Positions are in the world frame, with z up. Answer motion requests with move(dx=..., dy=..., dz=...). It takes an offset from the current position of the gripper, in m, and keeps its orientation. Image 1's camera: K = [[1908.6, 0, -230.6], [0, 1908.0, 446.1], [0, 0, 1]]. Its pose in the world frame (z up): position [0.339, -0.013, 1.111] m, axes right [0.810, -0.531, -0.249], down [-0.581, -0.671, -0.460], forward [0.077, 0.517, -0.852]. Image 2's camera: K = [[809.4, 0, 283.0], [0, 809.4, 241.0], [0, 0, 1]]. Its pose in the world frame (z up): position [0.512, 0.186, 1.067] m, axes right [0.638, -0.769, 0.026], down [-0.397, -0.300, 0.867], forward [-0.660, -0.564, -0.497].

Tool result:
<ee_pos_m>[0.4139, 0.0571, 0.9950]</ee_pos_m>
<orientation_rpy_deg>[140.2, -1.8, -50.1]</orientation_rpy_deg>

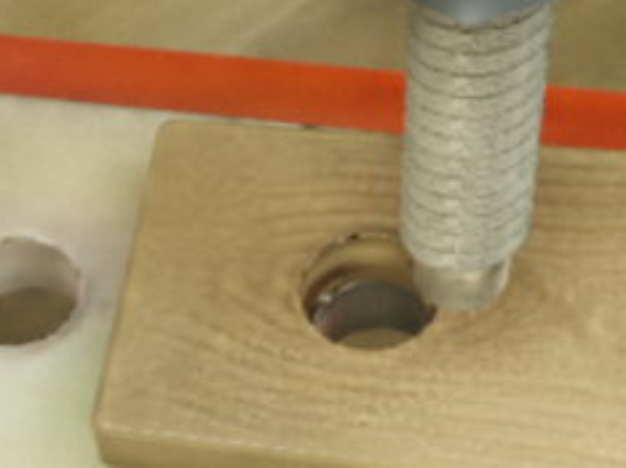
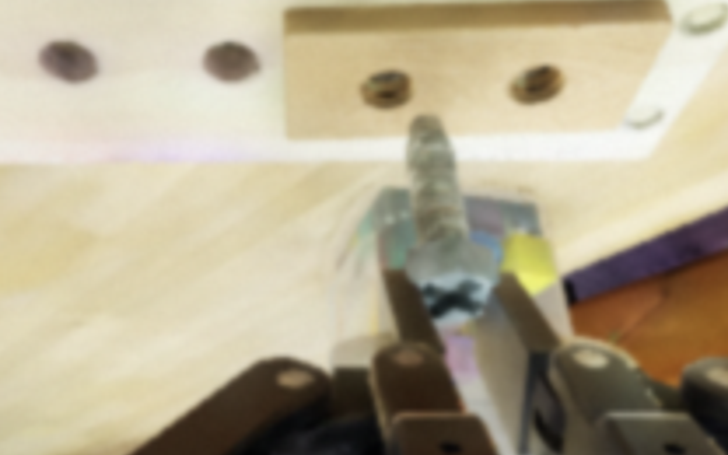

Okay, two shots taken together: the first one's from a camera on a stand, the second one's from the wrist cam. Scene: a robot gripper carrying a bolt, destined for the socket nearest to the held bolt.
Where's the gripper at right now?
[0.4139, 0.0571, 0.9950]
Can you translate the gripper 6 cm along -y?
move(dx=0.0000, dy=-0.0600, dz=0.0000)
